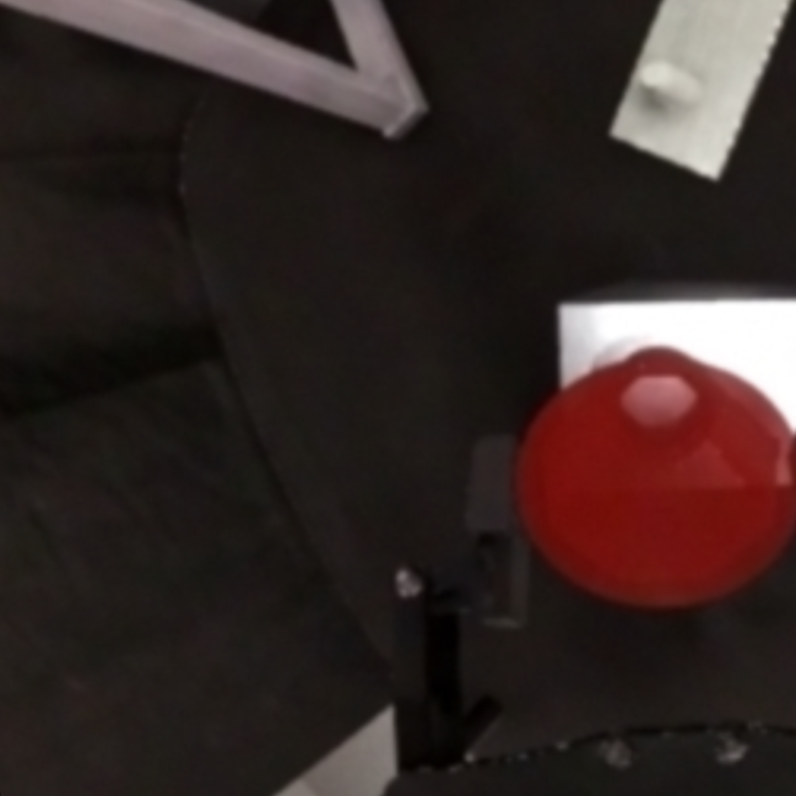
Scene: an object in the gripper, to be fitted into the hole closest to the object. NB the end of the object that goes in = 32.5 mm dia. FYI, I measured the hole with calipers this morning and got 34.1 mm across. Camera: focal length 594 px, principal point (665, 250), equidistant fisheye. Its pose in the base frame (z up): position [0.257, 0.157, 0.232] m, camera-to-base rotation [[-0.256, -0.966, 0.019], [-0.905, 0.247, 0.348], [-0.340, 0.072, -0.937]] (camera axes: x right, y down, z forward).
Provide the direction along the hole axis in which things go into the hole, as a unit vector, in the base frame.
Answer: [0.00, 0.38, -0.93]

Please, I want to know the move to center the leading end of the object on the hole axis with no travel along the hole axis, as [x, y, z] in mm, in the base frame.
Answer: [0.6, 2.6, 1.1]

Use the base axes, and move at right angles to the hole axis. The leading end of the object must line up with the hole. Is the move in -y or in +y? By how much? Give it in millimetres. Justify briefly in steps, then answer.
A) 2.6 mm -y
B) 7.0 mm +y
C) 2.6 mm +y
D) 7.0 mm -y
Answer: Move right ≈ -2.9 mm, along [-0.26, -0.90, -0.36]
Move down in the image ≈ 0.1 mm, along [-0.97, 0.24, 0.10]
y: -2.9 × -0.9 + 0.1 × 0.24 = 2.6 mm
So: C

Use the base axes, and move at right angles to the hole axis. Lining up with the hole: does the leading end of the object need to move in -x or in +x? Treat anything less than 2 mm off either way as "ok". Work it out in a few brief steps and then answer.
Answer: Move right ≈ -2.9 mm, along [-0.26, -0.90, -0.36]
Move down in the image ≈ 0.1 mm, along [-0.97, 0.24, 0.10]
x: -2.9 × -0.26 + 0.1 × -0.97 = 0.7 mm
So: ok

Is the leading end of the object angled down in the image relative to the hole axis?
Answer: no

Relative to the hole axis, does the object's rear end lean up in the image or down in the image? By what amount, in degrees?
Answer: 6° down

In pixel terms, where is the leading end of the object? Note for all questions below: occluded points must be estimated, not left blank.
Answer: (659, 392)

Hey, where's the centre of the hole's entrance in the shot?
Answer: (648, 391)

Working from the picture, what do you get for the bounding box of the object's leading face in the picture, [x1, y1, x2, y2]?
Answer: [609, 344, 708, 437]

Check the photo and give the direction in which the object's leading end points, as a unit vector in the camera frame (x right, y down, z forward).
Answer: [-0.02, -0.07, 1.00]

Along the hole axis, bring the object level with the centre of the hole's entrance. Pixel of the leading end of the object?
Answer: (658, 391)

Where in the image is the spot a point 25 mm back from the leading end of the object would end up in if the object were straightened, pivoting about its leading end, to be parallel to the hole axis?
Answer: (660, 415)

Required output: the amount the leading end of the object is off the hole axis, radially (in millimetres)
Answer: 2.9
